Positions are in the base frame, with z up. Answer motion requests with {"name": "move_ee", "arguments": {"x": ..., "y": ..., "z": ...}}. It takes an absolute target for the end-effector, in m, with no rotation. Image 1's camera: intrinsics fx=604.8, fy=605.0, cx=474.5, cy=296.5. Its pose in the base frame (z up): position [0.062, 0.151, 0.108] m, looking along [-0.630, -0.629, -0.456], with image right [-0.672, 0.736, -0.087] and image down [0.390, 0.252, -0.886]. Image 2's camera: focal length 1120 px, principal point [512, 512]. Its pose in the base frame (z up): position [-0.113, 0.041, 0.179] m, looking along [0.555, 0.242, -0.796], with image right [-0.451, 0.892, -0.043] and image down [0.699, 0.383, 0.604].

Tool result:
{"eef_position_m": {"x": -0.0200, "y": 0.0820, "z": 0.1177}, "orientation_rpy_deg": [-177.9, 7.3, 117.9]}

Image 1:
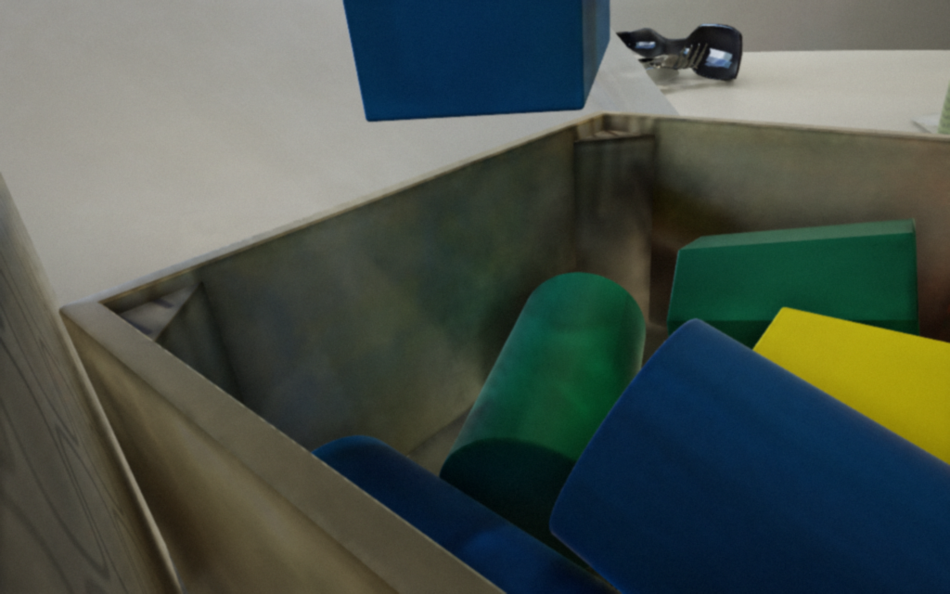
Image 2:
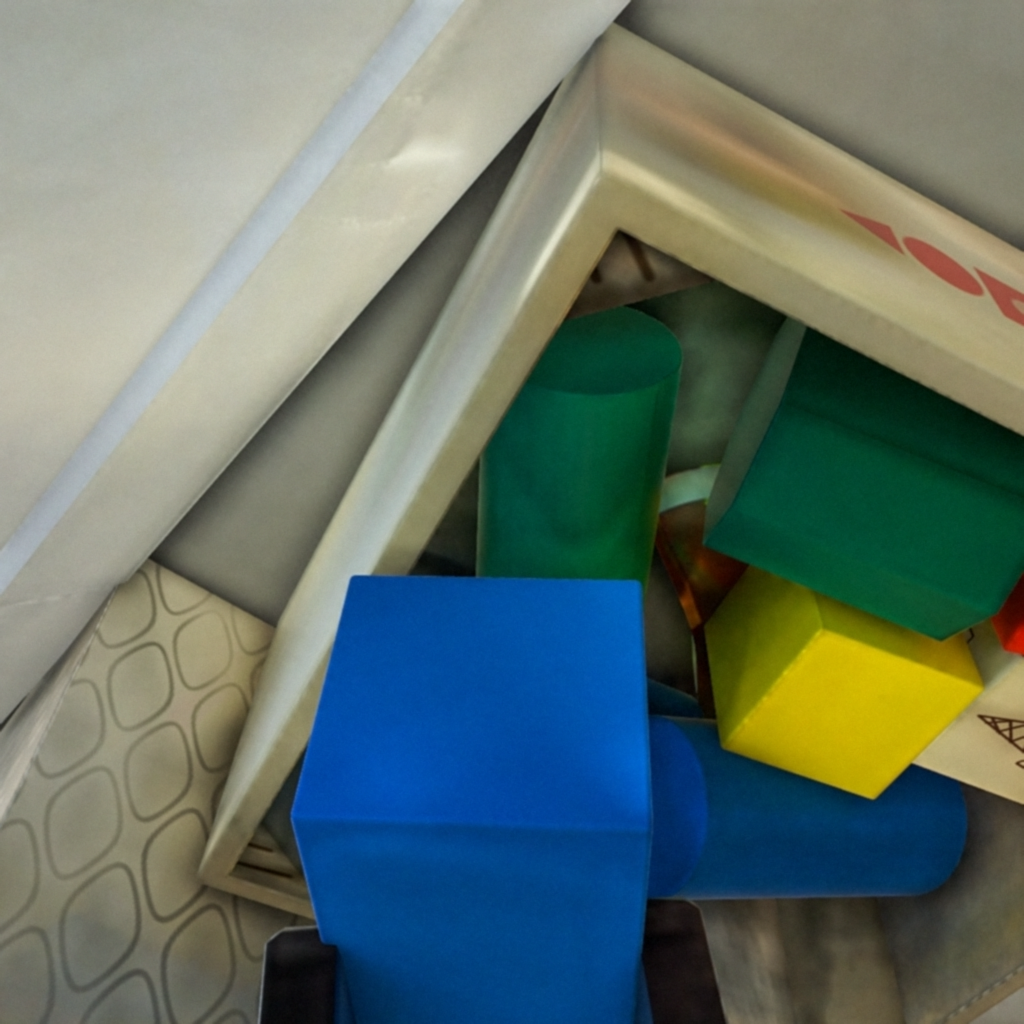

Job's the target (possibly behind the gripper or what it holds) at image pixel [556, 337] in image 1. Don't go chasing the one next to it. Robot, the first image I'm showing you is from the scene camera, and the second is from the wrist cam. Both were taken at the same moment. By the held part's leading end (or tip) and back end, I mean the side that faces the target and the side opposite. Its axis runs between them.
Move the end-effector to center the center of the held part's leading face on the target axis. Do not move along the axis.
{"name": "move_ee", "arguments": {"x": -0.0164, "y": 0.0923, "z": 0.1177}}
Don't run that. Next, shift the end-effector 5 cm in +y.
{"name": "move_ee", "arguments": {"x": -0.0200, "y": 0.1320, "z": 0.1177}}
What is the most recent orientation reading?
[-177.9, 7.3, 117.9]
